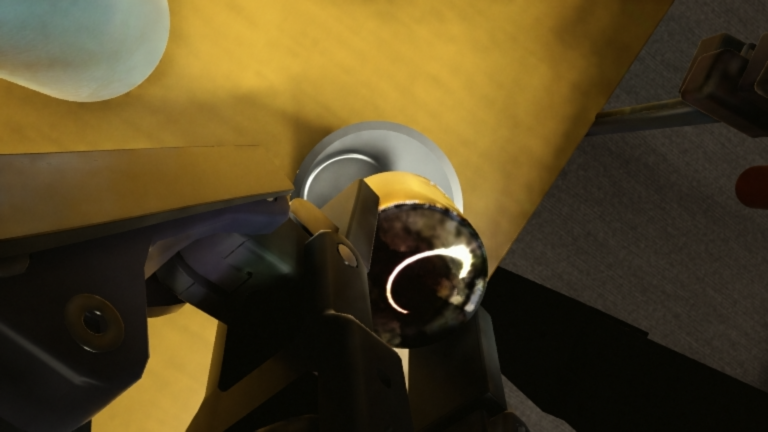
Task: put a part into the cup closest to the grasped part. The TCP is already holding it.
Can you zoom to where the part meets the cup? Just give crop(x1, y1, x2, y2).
crop(180, 10, 550, 380)
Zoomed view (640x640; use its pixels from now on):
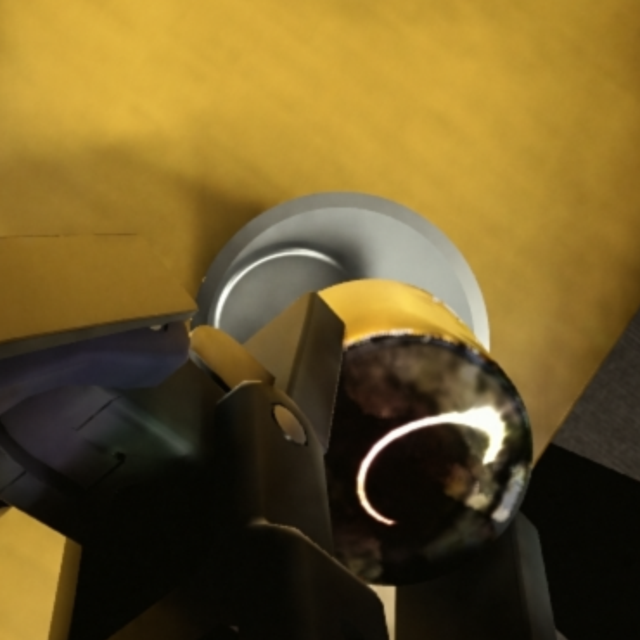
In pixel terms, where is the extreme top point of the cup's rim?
(341, 207)
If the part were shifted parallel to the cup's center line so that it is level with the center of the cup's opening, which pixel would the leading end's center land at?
(337, 375)
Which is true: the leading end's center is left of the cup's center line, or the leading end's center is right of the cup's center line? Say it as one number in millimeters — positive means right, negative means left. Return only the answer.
-0.9
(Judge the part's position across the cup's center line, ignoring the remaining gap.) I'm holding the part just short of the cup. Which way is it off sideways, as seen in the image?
Left.
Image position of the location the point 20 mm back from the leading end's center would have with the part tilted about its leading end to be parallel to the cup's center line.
(394, 404)
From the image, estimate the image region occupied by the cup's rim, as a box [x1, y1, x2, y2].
[205, 208, 471, 477]
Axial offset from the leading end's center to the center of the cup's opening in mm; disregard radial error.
Can't tell exactly from nearly end-on: roughly 20 to 42 mm. A look from the side would help.
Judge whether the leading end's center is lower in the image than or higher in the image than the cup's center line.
lower
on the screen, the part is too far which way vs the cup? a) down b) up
a
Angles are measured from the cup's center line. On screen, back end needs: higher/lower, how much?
Higher, 15°
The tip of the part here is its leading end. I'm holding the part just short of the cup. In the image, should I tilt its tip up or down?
Down
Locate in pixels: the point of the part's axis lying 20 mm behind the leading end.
(388, 441)
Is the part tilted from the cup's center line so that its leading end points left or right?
right
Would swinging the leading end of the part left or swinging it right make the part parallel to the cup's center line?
left
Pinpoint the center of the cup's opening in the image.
(341, 344)
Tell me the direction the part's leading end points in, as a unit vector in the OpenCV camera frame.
[-0.12, -0.32, 0.94]
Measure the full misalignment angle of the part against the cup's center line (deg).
16
